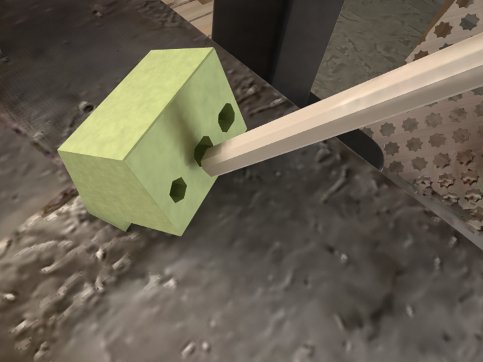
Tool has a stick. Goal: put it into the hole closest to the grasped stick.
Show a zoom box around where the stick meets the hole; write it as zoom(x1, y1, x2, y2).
zoom(130, 80, 300, 250)
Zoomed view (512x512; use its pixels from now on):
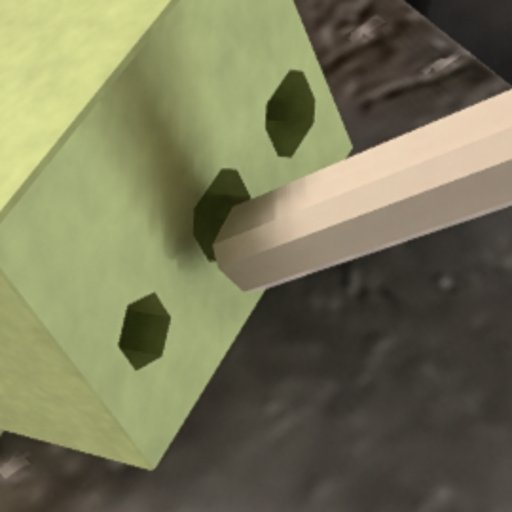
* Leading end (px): (246,248)
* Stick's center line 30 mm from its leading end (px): (437,176)
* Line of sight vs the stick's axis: 44.4 degrees
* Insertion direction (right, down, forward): [-0.85, -0.14, 0.51]
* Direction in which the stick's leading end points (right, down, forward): [-0.71, 0.22, 0.67]
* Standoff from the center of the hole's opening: 6.5 mm
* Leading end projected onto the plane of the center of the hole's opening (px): (203,242)

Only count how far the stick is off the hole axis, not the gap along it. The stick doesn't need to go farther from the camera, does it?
Yes, it does.

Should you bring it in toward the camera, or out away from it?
Out away from it

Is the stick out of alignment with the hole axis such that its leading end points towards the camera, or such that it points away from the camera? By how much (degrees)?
Away, 13.8 degrees

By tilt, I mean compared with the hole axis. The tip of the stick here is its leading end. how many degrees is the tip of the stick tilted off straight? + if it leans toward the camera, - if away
-13.8°
